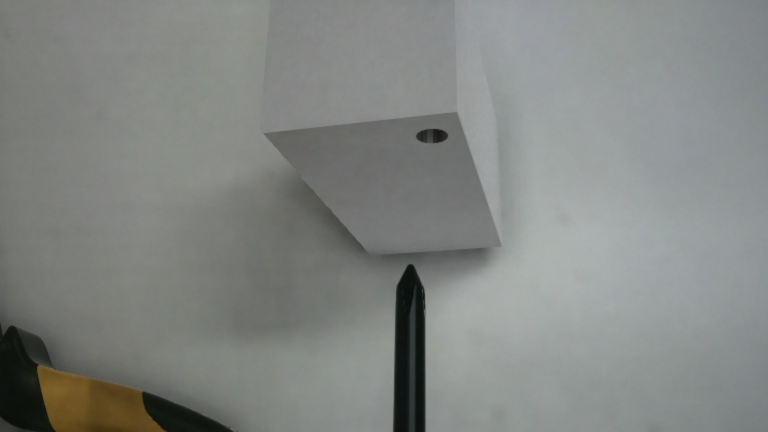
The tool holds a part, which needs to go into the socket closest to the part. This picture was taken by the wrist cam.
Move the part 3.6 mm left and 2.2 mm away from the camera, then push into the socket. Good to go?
Not yet. That move goes the wrong way. Swing the part's back end 5° away from the camera, pivoting on its leading end. Shift the part 3.6 mm right and 2.2 mm away from the camera. Then guide it straight in.
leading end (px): (410, 265)
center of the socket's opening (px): (432, 136)
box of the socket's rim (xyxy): [416, 128, 448, 143]
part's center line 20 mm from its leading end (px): (409, 395)
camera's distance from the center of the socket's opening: 12.6 cm
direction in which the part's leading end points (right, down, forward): [0.03, -0.90, 0.43]
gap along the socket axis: 23.2 mm
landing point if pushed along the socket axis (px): (410, 130)
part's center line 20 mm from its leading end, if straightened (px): (410, 397)
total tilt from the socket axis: 5°
